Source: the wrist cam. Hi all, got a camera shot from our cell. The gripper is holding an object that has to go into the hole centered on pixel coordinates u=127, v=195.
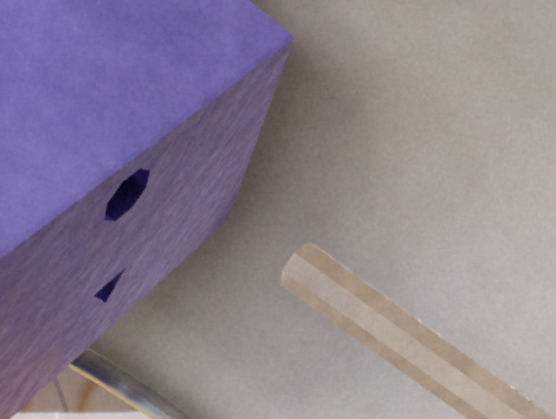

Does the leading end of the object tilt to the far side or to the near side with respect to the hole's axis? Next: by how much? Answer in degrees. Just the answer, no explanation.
13° to the far side

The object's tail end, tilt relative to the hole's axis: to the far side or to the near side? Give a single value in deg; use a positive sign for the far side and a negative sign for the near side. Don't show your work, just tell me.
-13

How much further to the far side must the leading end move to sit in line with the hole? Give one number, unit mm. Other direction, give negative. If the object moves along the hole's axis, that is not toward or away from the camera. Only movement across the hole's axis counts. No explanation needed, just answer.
12.8

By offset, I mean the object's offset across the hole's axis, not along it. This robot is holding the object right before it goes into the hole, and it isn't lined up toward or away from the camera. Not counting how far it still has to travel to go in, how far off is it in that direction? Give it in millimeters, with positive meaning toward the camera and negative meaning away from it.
+12.8 mm

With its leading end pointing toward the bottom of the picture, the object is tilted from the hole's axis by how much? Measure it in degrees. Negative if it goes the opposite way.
1

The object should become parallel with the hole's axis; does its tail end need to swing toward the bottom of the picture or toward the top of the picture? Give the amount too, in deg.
1° down

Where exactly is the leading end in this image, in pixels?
(297, 264)

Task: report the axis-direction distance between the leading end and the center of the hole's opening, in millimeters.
24.3

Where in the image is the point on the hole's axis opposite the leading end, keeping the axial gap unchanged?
(281, 307)

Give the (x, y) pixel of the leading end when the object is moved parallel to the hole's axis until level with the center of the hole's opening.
(124, 136)
